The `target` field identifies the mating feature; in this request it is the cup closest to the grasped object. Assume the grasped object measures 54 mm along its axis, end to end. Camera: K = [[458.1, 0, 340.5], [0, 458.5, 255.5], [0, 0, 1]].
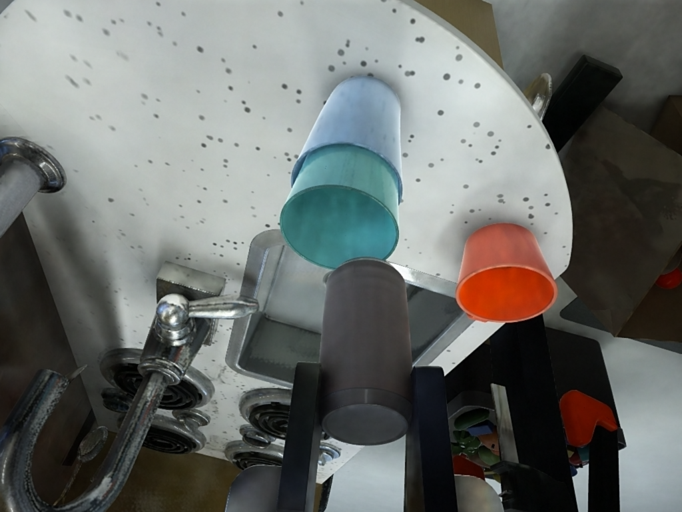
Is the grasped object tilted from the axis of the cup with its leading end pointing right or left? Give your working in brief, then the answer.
Leading end at [365, 280]
50 mm back along its center line: [365, 413]
If it were straight, that would be at [345, 419]
The difference has a component of 17.2 px right
At about 3.6 px/mm, that's 17.2 / 3.6 = 4.8 mm
Its tail end leans asin(4.8 / 50) = 6° that way, so its leading end points left
Final answer: left
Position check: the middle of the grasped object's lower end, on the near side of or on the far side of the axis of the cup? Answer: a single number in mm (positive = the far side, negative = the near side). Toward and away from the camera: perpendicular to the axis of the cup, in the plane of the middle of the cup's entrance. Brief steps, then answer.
Leading end at [365, 280], cup at [338, 231]
Gap along the axis ≈ 25.6 mm
Pushed straight in, it lands at [373, 229]
Its miss has a component of 8.5 px to the near side
Scale that way ≈ 1.76 px/mm
Offset = 8.5 / 1.76 = 4.8 mm
Final answer: -4.8
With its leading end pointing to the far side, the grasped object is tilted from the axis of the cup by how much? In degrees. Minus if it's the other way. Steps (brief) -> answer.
If it were straight, the grasped object would be seen about 52° from end-on
It's seen about 46° from end-on
Its tail end leans 52 - 46 = 6° to the near side, so its leading end points to the far side
Final answer: 6
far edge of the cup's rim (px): [333, 267]
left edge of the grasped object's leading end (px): [330, 276]
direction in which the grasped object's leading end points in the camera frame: [0.04, -0.69, 0.73]
